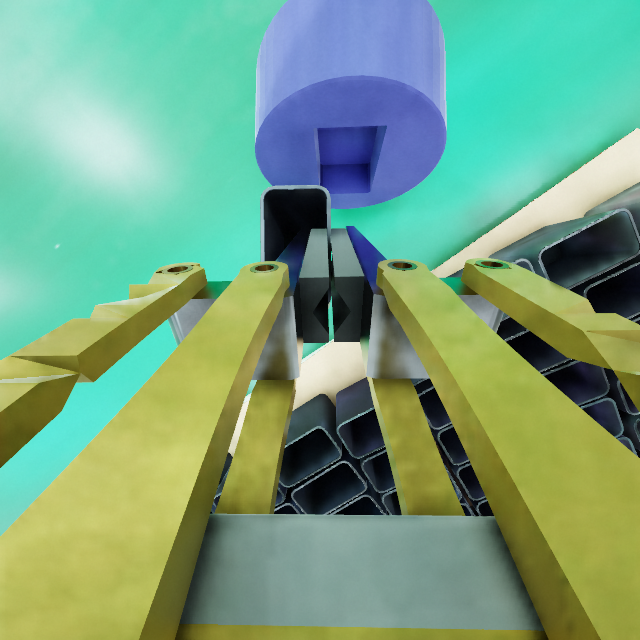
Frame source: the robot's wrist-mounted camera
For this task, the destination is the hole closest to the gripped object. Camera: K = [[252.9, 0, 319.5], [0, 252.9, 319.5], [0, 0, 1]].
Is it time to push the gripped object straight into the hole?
No. Twist the gripped object 2.0° counterclockwise, as seen from its rear end. Shift the gripped object 25 mm right and 4 mm away from the camera. Then slide it straight in.
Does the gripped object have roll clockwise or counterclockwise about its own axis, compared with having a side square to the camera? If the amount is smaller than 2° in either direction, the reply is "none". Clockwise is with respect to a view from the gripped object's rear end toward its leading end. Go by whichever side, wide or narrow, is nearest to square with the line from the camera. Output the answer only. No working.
Counterclockwise
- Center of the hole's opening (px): (347,166)
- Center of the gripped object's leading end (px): (301,211)
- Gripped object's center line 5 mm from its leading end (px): (301,221)
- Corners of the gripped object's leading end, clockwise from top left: (264,185), (325,184), (325,229), (284,230)
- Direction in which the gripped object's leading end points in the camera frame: [-0.01, -1.00, 0.02]
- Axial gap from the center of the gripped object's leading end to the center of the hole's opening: 27 mm
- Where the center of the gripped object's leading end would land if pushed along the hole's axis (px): (301,162)
